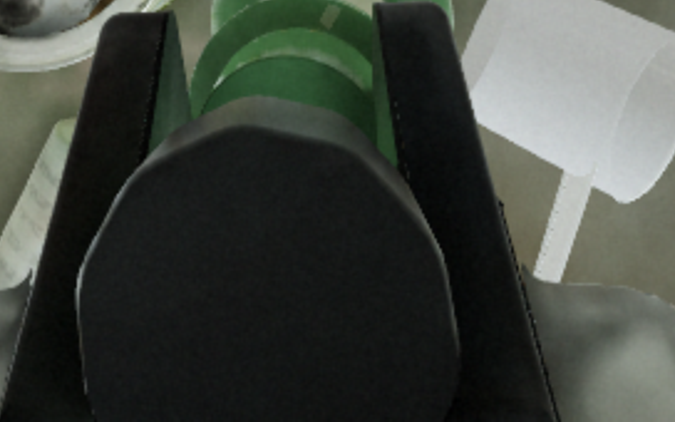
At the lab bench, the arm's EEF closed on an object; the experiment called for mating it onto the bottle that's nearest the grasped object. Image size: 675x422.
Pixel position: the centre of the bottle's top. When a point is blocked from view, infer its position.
(289, 156)
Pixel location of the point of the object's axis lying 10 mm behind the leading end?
(264, 303)
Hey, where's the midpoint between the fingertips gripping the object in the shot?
(276, 72)
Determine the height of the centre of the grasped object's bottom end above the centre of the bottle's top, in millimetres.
22.0 mm
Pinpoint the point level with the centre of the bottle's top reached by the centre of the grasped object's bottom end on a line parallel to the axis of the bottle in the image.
(299, 154)
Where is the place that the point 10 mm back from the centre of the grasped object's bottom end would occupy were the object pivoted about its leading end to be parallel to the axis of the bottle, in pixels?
(253, 321)
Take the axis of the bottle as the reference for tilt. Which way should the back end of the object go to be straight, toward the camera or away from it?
Away from the camera, by 7°.
